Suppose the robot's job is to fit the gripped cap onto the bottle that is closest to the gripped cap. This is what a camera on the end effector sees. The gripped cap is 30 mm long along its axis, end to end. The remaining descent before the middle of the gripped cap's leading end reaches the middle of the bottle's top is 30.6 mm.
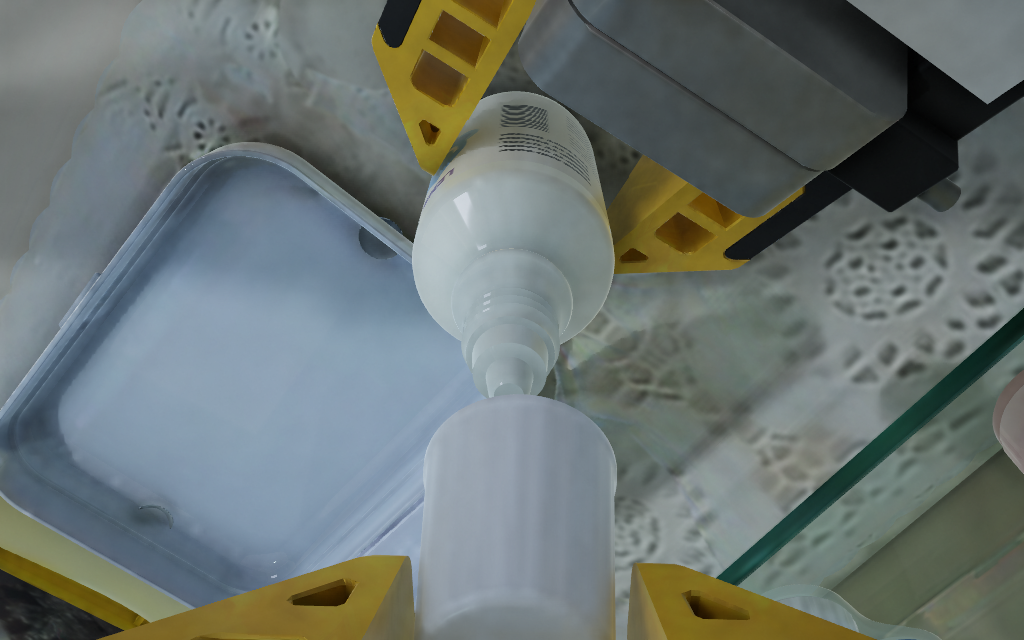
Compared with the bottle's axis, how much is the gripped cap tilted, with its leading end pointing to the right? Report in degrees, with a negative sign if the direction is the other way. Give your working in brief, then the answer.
Leading end at (520, 471)
20 mm back along its center line: (515, 590)
If it were straight, that would be at (516, 588)
The difference has a component of 0.7 px to the left
At about 9.23 px/mm, that's 0.7 / 9.23 = 0.1 mm
Its tail end leans asin(0.1 / 20) = 0° that way
So: 0
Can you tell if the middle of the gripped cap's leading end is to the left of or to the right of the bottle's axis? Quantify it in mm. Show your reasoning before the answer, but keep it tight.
Leading end at (520, 471), bottle at (508, 395)
Gap along the axis ≈ 30.6 mm
Pushed straight on, it lands at (523, 350)
Its miss has a component of 12.7 px to the right
Scale that way ≈ 6.12 px/mm
Offset = 12.7 / 6.12 = 2.1 mm
So: 2.1 mm right
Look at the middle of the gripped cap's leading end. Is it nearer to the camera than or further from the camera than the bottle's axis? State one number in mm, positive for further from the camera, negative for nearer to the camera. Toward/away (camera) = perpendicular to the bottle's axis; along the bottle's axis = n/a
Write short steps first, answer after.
Leading end at (520, 471), bottle at (508, 395)
Gap along the axis ≈ 30.6 mm
Pushed straight on, it lands at (523, 350)
Its miss has a component of 46.1 px nearer to the camera
Scale that way ≈ 5.19 px/mm
Offset = 46.1 / 5.19 = 8.9 mm
So: -8.9
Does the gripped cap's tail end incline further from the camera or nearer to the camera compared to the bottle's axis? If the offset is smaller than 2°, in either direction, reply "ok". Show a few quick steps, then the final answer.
Leading end at (520, 471)
20 mm back along its center line: (515, 590)
If it were straight, that would be at (516, 588)
The difference has a component of 2.3 px further from the camera
At about 6.7 px/mm, that's 2.3 / 6.7 = 0.3 mm
Its tail end leans asin(0.3 / 20) = 1° that way, so its leading end points nearer to the camera
So: ok
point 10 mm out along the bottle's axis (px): (506, 431)
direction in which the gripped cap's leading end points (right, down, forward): [0.03, -0.49, 0.87]
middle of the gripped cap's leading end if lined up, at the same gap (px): (502, 522)
